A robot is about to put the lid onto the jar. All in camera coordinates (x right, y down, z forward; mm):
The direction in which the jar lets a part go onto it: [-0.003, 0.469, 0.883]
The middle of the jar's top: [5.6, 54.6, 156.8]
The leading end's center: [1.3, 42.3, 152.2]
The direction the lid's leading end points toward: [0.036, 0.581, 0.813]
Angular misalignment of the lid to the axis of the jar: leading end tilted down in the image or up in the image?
down
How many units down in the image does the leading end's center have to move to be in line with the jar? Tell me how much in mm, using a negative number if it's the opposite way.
9
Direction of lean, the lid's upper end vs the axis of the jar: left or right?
left
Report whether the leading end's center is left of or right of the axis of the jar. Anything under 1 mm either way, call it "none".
left
